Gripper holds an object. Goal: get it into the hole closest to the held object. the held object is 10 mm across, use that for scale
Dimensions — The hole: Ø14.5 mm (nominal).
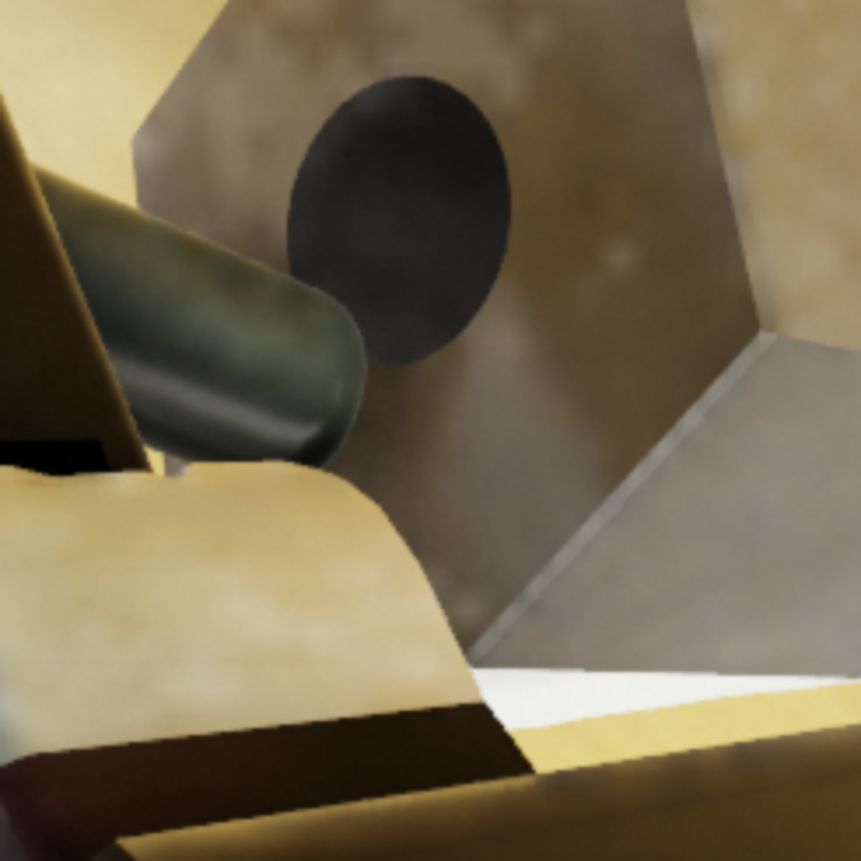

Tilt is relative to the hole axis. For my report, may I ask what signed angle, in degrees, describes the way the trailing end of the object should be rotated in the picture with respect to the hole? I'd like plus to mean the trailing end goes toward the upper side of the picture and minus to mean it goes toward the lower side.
-13°
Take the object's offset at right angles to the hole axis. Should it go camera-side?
No.
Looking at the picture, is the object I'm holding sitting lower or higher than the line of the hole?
lower
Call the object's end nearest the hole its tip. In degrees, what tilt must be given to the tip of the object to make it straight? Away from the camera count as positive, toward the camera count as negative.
+22°
